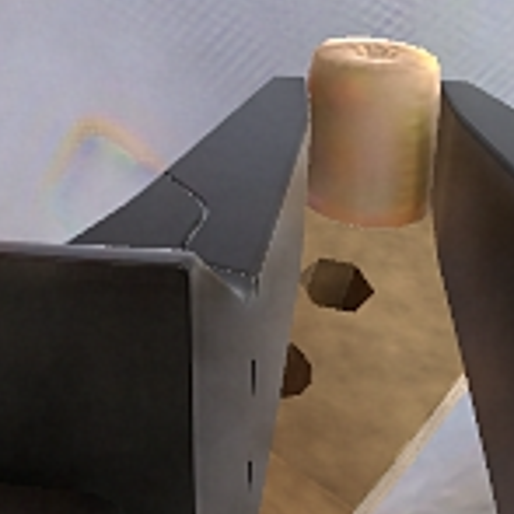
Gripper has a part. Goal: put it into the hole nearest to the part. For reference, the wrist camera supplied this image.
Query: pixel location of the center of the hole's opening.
(256, 359)

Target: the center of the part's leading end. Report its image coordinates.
(363, 203)

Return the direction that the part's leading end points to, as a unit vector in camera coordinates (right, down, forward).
[-0.01, 0.93, 0.36]

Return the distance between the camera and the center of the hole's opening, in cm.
14.0 cm

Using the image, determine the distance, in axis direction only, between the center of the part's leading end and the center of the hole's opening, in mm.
35.1 mm

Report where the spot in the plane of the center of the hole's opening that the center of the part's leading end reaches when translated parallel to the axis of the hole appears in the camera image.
(299, 381)

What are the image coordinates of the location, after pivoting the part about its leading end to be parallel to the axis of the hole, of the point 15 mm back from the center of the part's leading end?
(396, 103)

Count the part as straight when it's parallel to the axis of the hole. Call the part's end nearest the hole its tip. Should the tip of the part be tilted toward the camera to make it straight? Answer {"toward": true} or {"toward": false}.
{"toward": false}

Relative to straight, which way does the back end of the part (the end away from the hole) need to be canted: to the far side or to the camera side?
Camera side

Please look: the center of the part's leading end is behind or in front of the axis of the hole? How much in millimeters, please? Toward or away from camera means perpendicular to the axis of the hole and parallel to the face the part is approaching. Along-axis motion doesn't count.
in front, 1.4 mm

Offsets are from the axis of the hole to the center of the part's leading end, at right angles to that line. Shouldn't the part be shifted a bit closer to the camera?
No

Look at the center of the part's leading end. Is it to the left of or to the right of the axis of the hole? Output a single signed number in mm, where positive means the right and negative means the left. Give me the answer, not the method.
7.1

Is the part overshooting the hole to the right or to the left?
right
